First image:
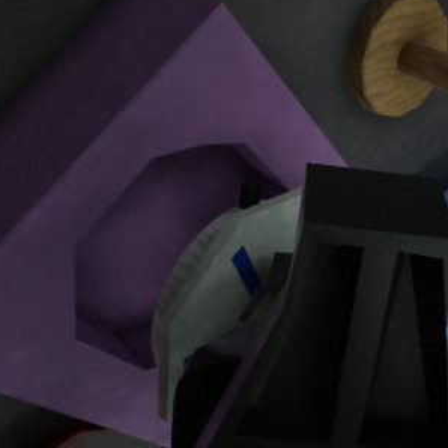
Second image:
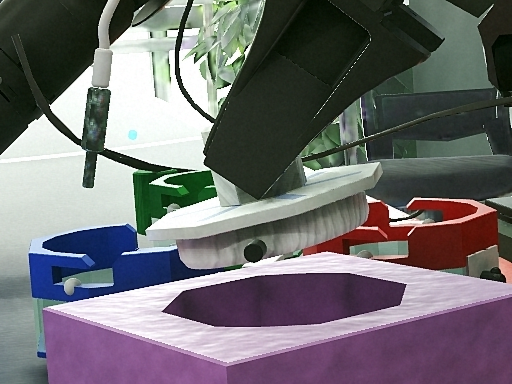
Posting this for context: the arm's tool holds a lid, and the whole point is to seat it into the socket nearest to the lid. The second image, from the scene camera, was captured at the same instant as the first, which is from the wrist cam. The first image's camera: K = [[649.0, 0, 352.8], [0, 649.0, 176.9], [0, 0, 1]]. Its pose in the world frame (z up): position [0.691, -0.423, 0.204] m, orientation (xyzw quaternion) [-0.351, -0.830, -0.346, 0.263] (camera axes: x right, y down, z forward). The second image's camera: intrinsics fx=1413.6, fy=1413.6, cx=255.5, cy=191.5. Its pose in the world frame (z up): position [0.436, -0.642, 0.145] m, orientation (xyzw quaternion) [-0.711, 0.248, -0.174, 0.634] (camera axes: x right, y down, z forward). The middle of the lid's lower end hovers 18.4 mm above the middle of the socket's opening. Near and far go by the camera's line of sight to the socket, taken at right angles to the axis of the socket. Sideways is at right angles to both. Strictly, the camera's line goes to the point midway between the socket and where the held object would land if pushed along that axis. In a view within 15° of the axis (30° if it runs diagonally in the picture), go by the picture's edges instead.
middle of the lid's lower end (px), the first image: (230, 292)
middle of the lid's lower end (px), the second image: (276, 241)
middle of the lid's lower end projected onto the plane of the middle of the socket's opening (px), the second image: (280, 296)
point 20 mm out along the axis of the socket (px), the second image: (282, 238)
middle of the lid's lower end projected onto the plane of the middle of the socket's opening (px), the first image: (199, 264)
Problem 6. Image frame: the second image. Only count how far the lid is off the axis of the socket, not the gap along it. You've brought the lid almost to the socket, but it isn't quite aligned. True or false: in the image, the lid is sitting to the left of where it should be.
True
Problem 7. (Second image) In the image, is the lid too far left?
Yes
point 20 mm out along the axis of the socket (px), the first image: (228, 289)
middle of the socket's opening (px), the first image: (193, 259)
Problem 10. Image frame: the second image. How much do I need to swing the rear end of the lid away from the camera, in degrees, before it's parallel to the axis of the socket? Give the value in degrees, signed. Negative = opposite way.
-1.4
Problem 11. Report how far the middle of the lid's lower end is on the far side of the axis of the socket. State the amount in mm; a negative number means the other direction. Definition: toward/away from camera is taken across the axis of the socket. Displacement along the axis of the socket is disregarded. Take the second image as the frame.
+3.3
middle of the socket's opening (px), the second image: (286, 297)
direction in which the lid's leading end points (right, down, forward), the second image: [0.26, 0.96, 0.11]
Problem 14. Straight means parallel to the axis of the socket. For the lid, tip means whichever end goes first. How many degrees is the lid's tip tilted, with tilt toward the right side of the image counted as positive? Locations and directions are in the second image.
11.0°
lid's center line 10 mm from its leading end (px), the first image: (254, 306)
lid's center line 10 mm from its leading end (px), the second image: (269, 212)
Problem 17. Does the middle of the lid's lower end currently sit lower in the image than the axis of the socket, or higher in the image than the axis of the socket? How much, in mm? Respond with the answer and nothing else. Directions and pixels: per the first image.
0.1 mm lower
